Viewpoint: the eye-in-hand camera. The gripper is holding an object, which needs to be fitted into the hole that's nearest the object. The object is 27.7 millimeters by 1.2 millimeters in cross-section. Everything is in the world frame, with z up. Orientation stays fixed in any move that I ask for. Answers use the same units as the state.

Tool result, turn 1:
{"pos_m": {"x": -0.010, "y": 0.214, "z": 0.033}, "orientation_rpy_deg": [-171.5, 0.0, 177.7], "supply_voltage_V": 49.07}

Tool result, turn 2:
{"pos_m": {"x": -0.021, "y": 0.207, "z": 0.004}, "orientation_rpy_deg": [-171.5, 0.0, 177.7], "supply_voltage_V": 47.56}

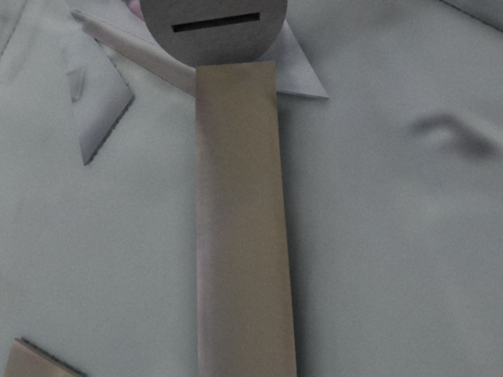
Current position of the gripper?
{"x": -0.021, "y": 0.207, "z": 0.004}

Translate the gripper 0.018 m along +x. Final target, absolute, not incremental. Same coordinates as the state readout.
{"x": -0.003, "y": 0.207, "z": 0.004}
